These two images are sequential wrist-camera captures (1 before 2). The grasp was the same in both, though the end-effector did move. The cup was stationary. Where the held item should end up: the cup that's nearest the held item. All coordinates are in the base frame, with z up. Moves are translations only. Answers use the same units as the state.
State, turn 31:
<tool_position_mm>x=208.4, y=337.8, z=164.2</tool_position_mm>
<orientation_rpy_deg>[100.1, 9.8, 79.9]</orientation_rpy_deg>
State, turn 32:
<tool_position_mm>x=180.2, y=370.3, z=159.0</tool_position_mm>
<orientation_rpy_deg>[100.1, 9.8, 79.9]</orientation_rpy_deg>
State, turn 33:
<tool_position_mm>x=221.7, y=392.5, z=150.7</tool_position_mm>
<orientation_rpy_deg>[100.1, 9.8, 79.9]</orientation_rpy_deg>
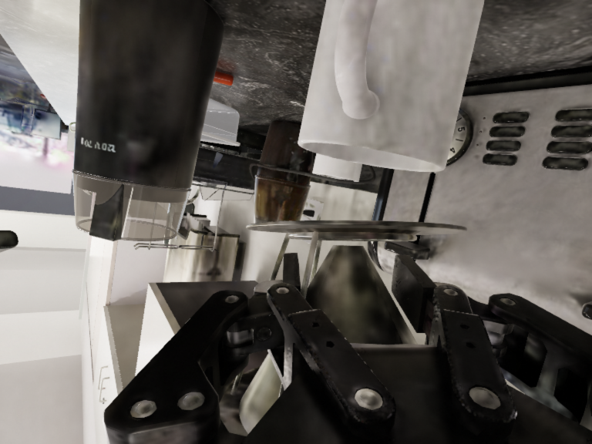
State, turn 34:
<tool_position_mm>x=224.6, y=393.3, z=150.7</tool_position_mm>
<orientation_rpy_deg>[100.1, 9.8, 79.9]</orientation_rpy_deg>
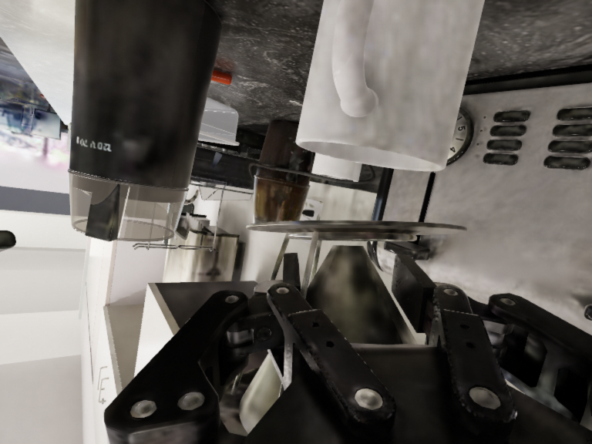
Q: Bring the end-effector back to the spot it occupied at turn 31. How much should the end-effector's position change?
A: x=-16.2, y=-55.5, z=13.5
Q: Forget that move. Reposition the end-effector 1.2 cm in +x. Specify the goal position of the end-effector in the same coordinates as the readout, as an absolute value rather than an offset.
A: x=236.6, y=393.3, z=150.7
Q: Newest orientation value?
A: [100.1, 9.8, 79.9]
